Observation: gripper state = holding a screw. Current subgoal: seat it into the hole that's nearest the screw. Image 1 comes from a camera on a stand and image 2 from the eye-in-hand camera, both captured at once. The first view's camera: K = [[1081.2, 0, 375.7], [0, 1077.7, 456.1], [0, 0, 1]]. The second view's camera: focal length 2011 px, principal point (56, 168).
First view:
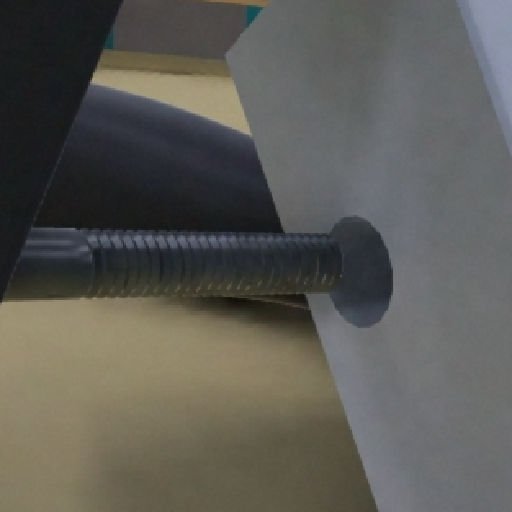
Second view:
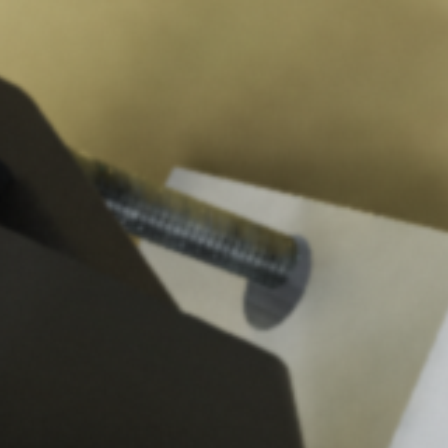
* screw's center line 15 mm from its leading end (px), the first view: (173, 264)
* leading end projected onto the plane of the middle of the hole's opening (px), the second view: (294, 268)
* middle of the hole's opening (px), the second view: (277, 282)
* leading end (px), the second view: (283, 263)
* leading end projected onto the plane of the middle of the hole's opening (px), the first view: (340, 261)
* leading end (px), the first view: (328, 263)
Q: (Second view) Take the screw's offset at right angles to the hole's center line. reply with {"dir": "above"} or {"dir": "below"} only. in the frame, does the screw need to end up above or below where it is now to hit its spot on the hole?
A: {"dir": "below"}
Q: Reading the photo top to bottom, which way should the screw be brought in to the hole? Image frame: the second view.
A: Toward the bottom
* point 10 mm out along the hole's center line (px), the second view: (189, 238)
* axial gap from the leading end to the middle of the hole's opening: 1.3 mm
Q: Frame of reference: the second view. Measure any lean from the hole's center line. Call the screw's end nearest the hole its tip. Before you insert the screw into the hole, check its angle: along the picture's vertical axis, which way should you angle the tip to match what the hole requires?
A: Down
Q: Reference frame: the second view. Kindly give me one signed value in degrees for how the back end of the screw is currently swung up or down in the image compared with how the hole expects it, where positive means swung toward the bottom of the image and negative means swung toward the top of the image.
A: +4°
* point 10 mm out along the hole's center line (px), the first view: (256, 288)
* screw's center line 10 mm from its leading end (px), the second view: (196, 229)
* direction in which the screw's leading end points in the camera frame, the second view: [0.80, 0.31, 0.51]
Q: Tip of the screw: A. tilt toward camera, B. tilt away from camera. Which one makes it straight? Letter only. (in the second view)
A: A
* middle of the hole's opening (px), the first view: (356, 272)
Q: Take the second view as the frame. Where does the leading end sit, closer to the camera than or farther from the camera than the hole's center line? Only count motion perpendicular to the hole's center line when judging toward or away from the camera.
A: closer
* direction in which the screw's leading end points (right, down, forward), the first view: [0.75, -0.12, 0.65]
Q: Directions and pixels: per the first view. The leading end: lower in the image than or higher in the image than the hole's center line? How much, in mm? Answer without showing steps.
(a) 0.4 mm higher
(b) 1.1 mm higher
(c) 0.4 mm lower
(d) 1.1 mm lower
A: b
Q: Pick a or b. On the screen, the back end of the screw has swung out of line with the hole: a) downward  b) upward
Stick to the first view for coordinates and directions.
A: b
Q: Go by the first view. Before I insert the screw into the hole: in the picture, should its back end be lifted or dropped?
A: Dropped
